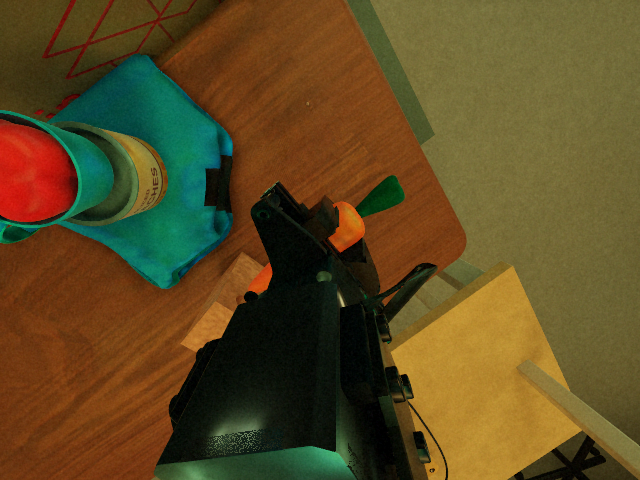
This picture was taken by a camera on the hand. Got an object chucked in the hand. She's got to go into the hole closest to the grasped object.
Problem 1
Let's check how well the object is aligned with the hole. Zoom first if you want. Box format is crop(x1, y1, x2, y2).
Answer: crop(190, 230, 290, 330)
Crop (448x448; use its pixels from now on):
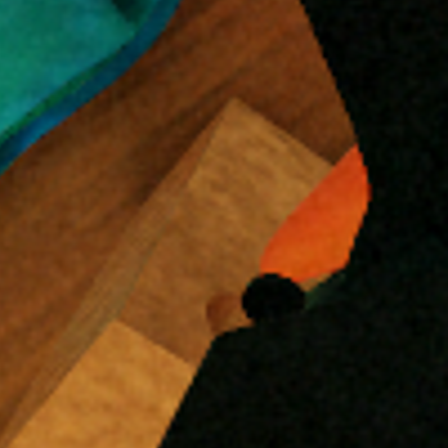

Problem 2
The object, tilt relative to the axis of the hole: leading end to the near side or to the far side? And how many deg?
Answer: 6 degrees to the far side

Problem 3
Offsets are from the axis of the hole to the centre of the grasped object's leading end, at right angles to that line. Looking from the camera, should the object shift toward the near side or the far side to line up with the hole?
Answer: Near side

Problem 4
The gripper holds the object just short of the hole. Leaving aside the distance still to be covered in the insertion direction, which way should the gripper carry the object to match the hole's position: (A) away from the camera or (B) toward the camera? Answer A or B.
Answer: B

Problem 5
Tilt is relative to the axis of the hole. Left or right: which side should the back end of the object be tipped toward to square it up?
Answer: Left

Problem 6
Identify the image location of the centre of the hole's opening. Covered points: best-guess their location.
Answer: [256, 335]

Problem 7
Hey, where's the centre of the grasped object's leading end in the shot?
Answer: [266, 274]

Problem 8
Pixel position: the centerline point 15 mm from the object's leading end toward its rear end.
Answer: [336, 224]

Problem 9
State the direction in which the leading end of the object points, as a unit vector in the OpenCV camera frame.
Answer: [-0.80, 0.57, 0.20]

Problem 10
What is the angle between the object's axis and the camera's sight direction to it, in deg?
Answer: 59

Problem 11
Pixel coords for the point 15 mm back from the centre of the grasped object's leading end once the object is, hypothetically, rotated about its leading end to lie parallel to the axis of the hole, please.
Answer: [323, 206]

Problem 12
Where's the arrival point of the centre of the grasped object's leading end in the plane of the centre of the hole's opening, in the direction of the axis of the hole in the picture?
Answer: [235, 310]
